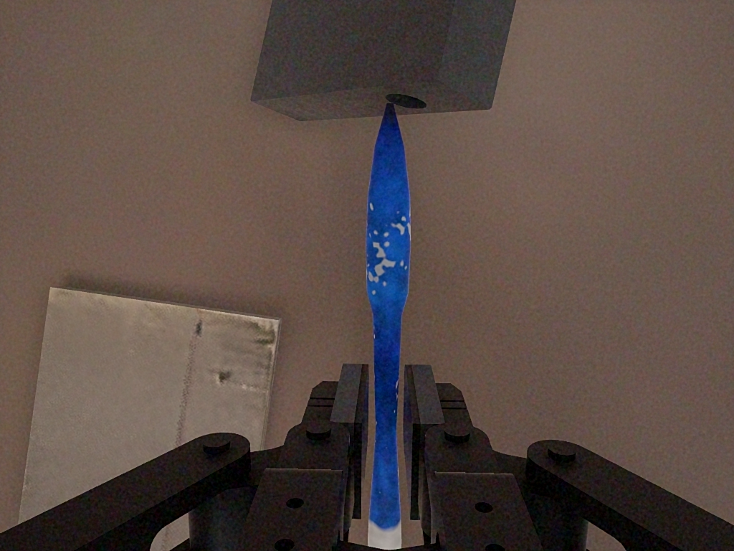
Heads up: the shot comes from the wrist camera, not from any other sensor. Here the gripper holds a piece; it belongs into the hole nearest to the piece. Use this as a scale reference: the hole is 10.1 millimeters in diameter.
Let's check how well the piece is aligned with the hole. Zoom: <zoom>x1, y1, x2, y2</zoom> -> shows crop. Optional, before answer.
<zoom>300, 80, 480, 260</zoom>
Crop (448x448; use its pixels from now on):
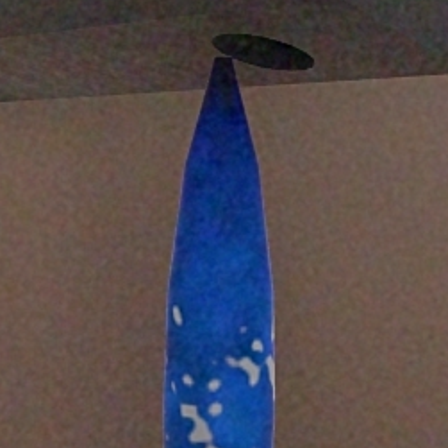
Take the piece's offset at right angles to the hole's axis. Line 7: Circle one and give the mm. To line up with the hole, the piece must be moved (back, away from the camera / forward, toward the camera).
Back, away from the camera, 2 mm
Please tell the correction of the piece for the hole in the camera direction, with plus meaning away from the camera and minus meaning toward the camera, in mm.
+2 mm
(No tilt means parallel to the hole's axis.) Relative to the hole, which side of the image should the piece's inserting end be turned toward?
Right
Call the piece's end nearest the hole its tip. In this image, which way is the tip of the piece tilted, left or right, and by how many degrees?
Left, 12 degrees
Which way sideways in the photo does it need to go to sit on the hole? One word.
right
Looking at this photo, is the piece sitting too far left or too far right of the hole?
It's sitting too far left.
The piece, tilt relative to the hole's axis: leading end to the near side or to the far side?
Near side
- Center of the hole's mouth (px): (263, 52)
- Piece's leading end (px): (223, 55)
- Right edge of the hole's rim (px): (314, 64)
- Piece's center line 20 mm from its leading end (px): (220, 269)
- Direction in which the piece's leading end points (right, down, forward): [0.01, -0.97, -0.24]
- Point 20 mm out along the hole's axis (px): (217, 257)
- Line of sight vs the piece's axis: 88°
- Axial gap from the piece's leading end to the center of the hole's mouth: 2 mm
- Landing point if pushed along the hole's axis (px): (227, 38)
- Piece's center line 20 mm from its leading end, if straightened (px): (176, 263)
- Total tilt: 18°
